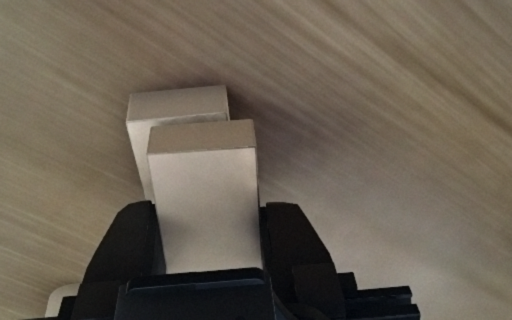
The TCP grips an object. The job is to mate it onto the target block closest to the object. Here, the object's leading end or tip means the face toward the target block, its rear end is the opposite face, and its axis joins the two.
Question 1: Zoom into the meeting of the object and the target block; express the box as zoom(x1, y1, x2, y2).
zoom(60, 40, 310, 290)
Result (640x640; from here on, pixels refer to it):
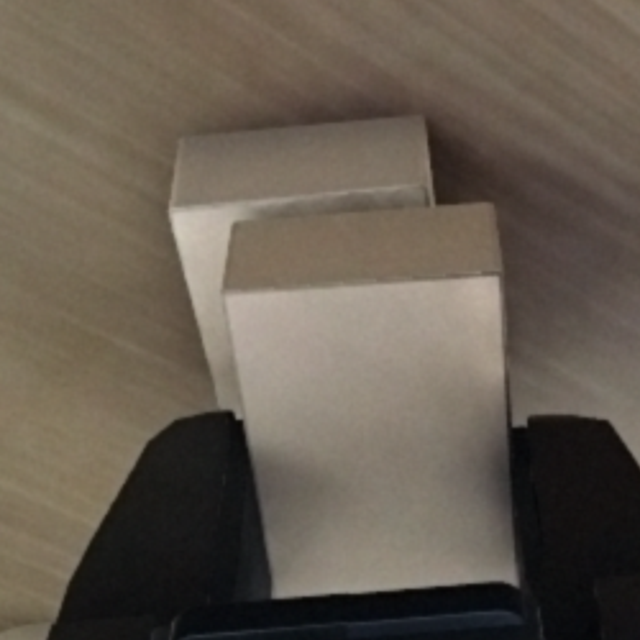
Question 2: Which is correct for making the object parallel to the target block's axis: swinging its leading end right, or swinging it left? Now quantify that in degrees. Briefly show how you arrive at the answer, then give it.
Leading end at (386, 421)
10 mm back along its center line: (386, 472)
If it were straight, that would be at (387, 481)
The difference has a component of 0.6 px left
At about 8.47 px/mm, that's 0.6 / 8.47 = 0.1 mm
Its rear end leans asin(0.1 / 10) = 1° that way, so its leading end points right
=> Left, 1°
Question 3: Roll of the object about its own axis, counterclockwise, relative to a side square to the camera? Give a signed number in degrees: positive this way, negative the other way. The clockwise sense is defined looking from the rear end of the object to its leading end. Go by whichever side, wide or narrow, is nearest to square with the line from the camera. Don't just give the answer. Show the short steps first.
Across its leading end, its midline runs from (265, 430) to (506, 411)
Square to the camera, that would run from (264, 423) to (506, 419)
So it's rolled about 5° counterclockwise
=> 5
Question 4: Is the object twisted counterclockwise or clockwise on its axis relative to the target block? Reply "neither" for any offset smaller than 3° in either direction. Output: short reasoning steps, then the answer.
Across its leading end, its midline runs from (265, 430) to (506, 411)
Matched to the target block, that would run from (266, 433) to (506, 409)
So it's rolled about 1° clockwise
=> neither
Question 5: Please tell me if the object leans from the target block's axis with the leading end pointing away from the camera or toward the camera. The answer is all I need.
Away
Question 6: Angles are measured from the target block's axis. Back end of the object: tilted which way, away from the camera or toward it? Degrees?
Toward the camera, 8°
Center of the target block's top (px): (333, 385)
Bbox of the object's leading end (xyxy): [229, 200, 516, 606]
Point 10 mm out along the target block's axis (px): (332, 442)
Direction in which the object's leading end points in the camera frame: [-0.07, -0.55, 0.83]
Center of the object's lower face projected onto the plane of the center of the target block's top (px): (385, 384)
